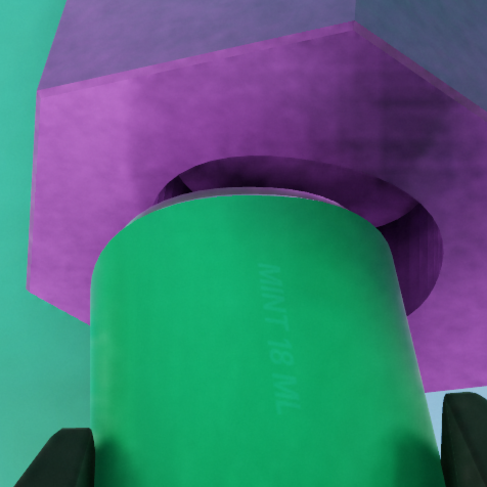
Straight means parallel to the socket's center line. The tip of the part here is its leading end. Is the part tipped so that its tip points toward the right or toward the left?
Its tip points toward the left.
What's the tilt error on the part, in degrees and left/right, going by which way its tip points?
11° left
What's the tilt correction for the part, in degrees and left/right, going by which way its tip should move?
11° right
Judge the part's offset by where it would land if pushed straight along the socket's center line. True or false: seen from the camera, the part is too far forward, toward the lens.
True
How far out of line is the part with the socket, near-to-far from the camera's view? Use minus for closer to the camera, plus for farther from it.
-3 mm
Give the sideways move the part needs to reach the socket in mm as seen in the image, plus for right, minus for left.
+6 mm
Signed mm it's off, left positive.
6 mm
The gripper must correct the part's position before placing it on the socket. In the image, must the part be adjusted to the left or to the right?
To the right
